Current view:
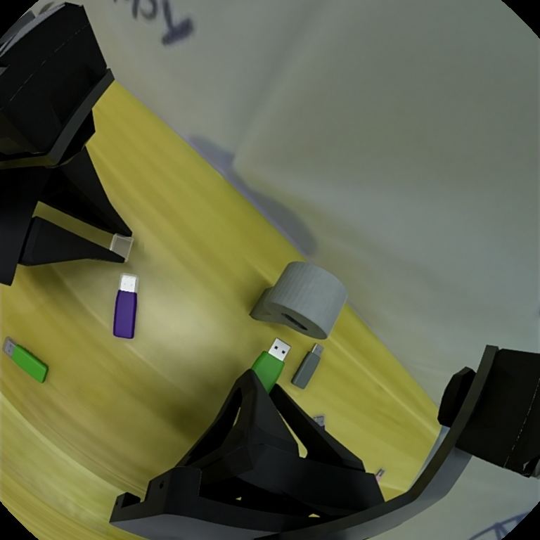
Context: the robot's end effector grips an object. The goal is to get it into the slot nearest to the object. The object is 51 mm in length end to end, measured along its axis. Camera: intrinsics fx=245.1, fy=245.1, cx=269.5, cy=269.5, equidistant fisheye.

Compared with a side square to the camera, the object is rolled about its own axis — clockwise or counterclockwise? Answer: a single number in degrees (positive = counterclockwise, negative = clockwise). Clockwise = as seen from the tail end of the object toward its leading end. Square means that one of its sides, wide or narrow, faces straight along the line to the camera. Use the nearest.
-18.1

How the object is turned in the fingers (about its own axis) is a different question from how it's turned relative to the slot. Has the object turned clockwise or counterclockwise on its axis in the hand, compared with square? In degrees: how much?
counterclockwise, 8.8 degrees

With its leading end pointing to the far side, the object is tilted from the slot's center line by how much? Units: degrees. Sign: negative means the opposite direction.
1.0

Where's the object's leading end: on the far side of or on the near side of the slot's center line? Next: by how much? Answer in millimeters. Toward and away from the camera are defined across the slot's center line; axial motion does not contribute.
Unclear from this view: probably between 3.0 mm to the far side and 15.0 mm to the far side. A closer look or another angle would help.
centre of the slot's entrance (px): [294, 321]
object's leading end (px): [283, 341]
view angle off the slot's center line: 76.5 degrees

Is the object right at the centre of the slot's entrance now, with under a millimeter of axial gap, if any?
no
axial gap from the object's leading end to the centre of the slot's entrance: 14.3 mm
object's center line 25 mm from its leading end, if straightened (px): [263, 374]
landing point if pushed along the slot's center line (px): [293, 323]
